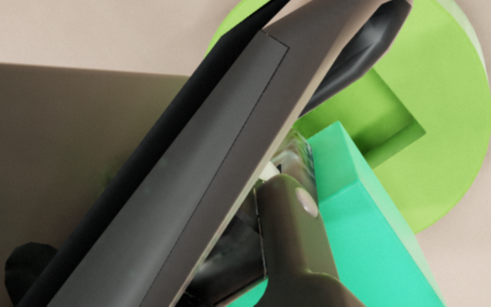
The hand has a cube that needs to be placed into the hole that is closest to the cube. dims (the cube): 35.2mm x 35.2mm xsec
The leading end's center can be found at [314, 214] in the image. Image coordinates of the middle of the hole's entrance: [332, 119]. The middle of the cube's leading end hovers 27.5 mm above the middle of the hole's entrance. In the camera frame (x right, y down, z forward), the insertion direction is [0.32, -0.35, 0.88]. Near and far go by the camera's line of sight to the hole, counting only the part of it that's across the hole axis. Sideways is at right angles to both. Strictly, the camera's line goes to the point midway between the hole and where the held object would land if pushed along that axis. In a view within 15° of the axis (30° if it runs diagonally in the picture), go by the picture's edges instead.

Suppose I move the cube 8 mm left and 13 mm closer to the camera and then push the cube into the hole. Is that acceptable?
No. Tilt the cube's rear end 14° left and 9° farther from the camera, pivoting on its leading end. Turn it 8° counterclockwise, as seen from its rear end. Then make that move, and slide it straight in.
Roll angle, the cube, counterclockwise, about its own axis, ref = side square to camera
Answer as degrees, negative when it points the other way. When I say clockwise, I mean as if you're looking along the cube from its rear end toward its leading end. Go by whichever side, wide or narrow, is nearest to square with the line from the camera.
+26
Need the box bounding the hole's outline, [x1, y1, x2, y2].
[245, 27, 427, 201]
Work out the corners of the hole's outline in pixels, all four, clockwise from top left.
[245, 108], [340, 27], [427, 133], [324, 201]
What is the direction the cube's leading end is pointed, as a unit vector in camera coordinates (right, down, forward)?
[0.04, -0.33, 0.94]
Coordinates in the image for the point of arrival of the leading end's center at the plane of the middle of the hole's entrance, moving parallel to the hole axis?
[336, 170]
